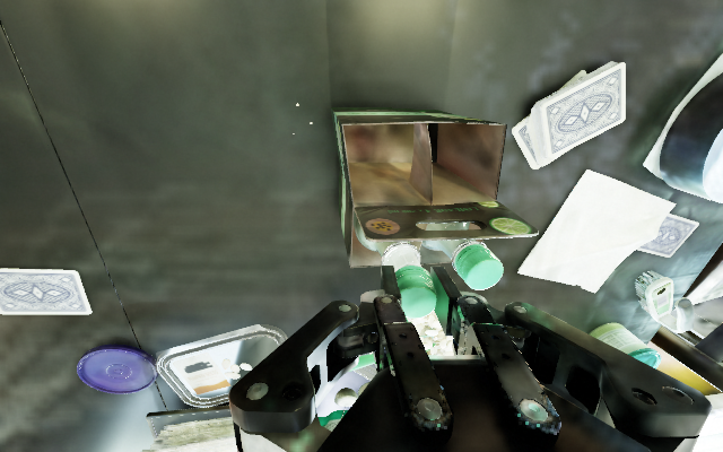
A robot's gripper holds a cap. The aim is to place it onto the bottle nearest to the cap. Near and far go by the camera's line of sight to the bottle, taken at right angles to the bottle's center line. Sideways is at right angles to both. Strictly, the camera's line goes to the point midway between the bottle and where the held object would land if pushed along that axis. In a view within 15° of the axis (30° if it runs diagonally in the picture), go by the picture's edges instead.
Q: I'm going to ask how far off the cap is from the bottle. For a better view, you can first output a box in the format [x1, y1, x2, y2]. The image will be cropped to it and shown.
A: [350, 230, 470, 350]
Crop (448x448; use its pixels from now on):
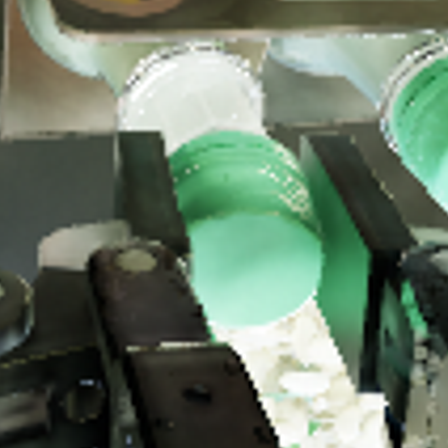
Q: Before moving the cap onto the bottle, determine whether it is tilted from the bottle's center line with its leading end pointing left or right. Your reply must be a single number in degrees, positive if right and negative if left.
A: 9
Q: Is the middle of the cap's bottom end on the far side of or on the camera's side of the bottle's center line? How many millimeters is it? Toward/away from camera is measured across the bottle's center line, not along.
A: 2 mm to the far side
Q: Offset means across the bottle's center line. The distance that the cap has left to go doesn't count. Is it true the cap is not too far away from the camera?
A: No
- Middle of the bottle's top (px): [218, 169]
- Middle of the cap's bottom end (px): [226, 191]
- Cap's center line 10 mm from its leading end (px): [235, 234]
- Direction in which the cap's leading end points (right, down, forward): [0.01, -0.49, 0.87]
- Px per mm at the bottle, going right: 6.1
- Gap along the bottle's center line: 3 mm
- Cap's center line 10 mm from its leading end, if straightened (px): [246, 232]
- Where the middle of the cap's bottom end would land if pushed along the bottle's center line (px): [220, 178]
